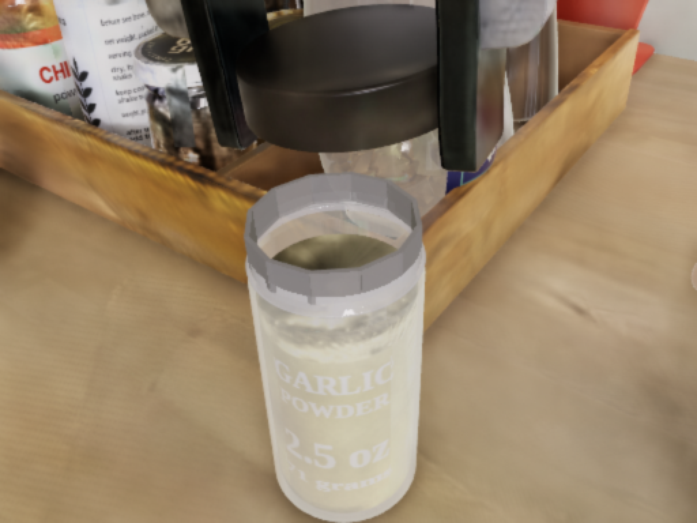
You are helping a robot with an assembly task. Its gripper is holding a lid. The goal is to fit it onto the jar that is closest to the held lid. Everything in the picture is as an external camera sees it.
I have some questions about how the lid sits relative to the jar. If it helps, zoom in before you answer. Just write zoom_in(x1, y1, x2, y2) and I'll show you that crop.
zoom_in(210, 10, 580, 380)
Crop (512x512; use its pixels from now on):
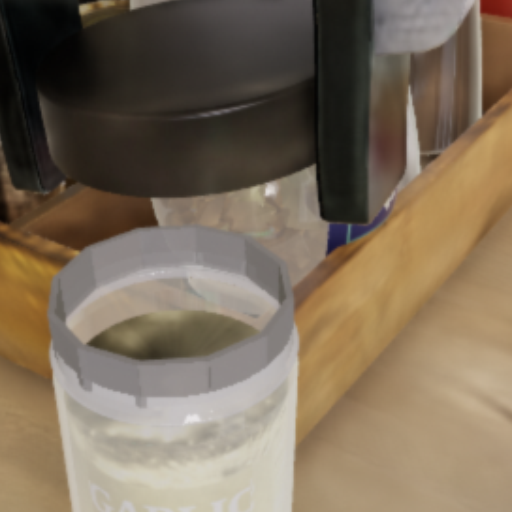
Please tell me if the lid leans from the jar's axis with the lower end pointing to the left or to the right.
right
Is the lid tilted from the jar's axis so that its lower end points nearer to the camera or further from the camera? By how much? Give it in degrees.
nearer, 1 deg
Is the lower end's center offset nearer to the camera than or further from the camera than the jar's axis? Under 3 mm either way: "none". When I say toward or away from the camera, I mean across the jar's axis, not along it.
none
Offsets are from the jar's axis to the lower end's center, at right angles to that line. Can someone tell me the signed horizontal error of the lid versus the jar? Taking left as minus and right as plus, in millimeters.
+8 mm
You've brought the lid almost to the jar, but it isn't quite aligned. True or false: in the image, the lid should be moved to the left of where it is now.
True
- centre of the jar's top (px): [169, 287]
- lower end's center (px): [204, 123]
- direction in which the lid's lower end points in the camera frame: [0.13, 0.79, 0.60]
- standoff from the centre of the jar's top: 32 mm
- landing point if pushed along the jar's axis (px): [212, 285]
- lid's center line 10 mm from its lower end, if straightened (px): [201, 64]
